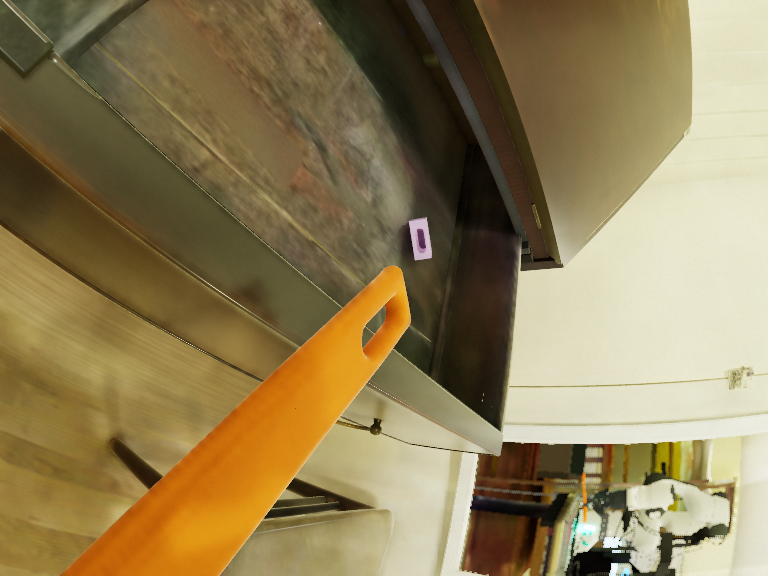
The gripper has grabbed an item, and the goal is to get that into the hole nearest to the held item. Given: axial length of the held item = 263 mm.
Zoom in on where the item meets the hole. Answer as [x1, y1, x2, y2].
[230, 160, 530, 460]
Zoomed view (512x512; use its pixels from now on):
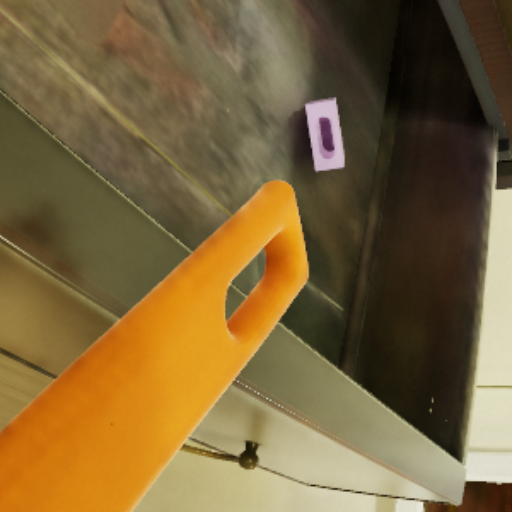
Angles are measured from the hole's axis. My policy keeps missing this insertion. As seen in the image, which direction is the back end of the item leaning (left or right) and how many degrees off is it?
Left, 14.0 degrees
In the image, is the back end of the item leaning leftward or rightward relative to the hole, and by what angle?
Leftward, 14.0°
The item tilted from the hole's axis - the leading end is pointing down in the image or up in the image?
Up
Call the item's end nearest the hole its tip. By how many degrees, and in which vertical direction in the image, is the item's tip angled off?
11.2° up
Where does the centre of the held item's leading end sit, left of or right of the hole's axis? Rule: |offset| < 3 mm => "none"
none
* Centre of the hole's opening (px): [325, 138]
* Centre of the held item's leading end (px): [290, 230]
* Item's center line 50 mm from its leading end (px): [161, 382]
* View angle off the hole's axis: 5.2 degrees
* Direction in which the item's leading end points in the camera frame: [0.36, -0.38, 0.85]
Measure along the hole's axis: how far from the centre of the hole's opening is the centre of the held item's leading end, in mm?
Can't tell exactly from nearly end-on: probably 207 to 242 mm. A side view would settle it.
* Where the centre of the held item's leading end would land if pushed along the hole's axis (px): [327, 135]
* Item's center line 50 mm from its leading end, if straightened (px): [252, 324]
